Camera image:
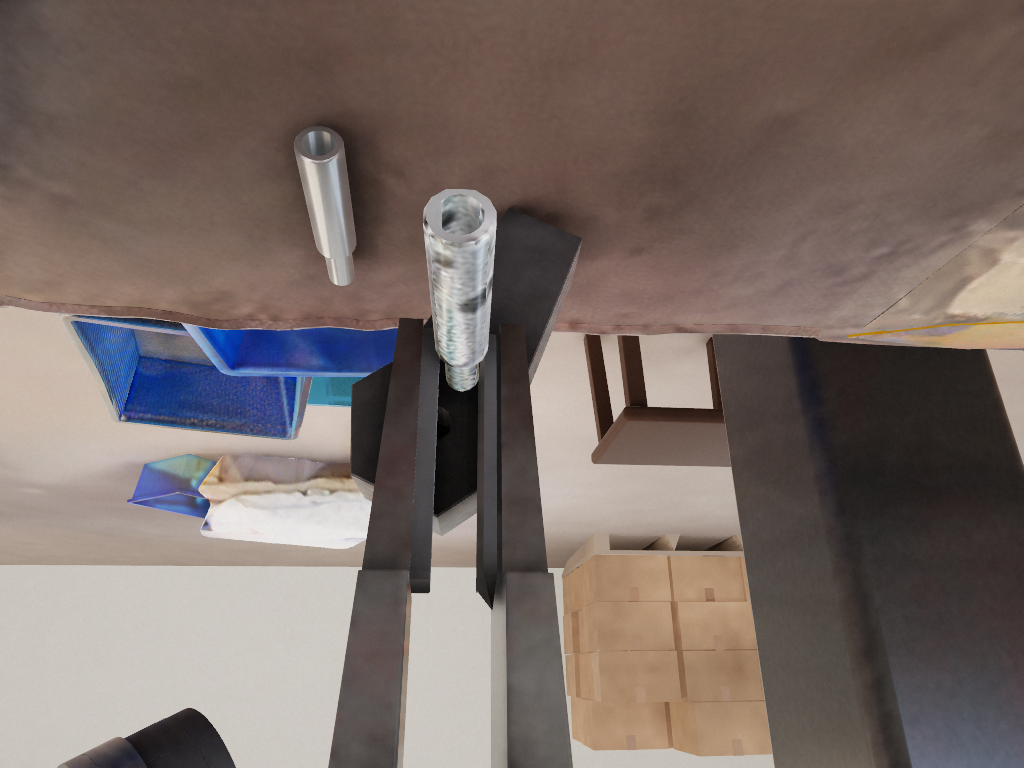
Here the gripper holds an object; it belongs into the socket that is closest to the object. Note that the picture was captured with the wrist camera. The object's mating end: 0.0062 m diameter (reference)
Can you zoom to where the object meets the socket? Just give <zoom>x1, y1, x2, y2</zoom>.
<zoom>360, 280, 580, 500</zoom>
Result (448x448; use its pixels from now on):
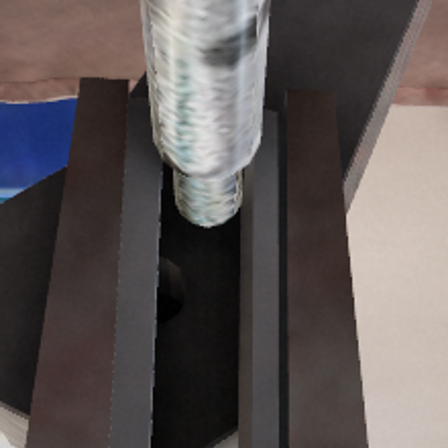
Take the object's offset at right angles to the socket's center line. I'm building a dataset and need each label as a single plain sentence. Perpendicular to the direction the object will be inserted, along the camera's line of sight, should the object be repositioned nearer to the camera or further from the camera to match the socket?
It should be repositioned nearer to the camera.
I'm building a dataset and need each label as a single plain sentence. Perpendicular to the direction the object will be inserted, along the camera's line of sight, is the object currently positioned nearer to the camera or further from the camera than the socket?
It is positioned further from the camera.
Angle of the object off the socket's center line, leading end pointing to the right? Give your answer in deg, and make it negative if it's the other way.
-1
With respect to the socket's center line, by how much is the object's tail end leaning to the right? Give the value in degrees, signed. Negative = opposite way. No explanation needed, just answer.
1
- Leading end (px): (208, 197)
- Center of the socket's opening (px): (149, 290)
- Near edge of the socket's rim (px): (152, 326)
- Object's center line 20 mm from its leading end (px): (207, 98)
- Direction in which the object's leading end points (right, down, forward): [-0.06, 0.38, 0.92]
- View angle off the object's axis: 23 degrees
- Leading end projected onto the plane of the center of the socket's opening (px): (209, 216)
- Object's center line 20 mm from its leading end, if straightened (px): (204, 95)
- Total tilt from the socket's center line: 1 degree
